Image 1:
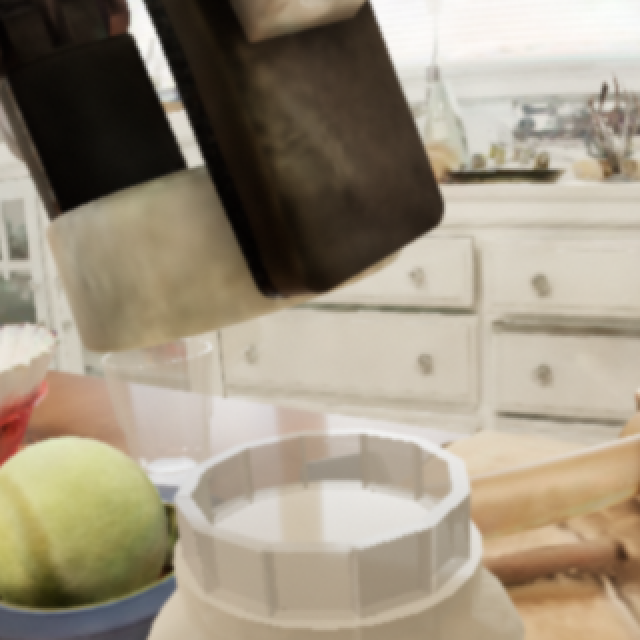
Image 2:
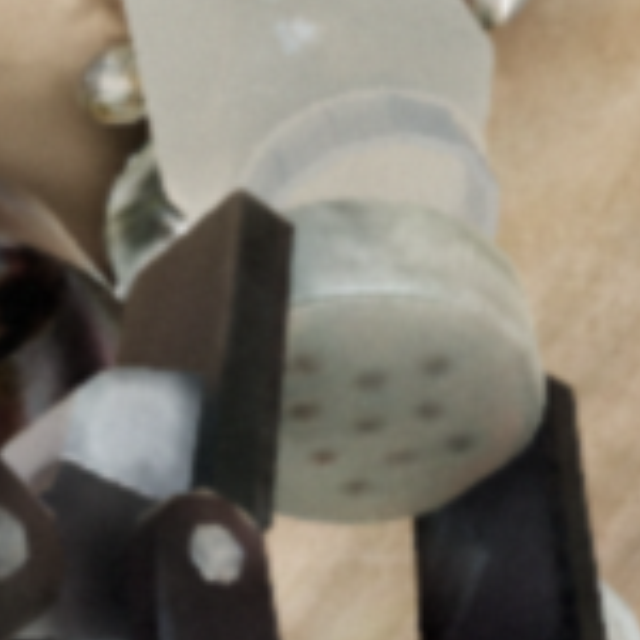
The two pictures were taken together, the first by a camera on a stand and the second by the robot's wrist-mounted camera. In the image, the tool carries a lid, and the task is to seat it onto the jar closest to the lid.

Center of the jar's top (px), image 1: x=322, y=479
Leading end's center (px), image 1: x=242, y=300
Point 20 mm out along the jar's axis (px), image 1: x=310, y=315
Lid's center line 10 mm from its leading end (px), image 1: x=218, y=222
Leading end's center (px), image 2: x=354, y=321
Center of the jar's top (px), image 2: x=379, y=237
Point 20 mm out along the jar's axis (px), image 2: x=424, y=341
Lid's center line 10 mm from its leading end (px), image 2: x=359, y=385
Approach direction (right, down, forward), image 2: [-0.31, -0.53, 0.79]
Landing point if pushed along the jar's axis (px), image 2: x=311, y=210
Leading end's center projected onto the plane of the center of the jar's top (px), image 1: x=258, y=457
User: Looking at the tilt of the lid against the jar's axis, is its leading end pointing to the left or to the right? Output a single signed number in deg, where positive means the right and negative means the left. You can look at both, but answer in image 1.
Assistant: 12
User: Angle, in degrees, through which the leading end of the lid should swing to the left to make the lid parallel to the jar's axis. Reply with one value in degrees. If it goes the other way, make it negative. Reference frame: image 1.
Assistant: 12
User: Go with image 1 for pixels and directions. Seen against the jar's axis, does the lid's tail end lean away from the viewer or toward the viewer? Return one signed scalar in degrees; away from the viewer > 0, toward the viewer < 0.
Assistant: 3
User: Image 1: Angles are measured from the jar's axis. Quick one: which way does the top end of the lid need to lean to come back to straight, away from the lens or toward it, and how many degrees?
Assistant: Toward the lens, 3°
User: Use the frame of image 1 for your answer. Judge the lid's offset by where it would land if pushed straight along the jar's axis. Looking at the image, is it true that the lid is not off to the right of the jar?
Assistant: Yes
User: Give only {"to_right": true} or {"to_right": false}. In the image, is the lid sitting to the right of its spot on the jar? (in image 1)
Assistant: {"to_right": false}
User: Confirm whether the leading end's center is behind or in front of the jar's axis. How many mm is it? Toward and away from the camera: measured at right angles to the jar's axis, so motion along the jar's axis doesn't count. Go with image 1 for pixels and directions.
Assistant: 9 mm behind
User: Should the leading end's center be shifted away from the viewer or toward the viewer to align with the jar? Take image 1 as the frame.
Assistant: Toward
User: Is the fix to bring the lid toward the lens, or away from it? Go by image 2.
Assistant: Away from the lens, 9 mm.
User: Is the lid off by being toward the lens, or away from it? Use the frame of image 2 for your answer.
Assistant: Toward the lens, 9 mm.
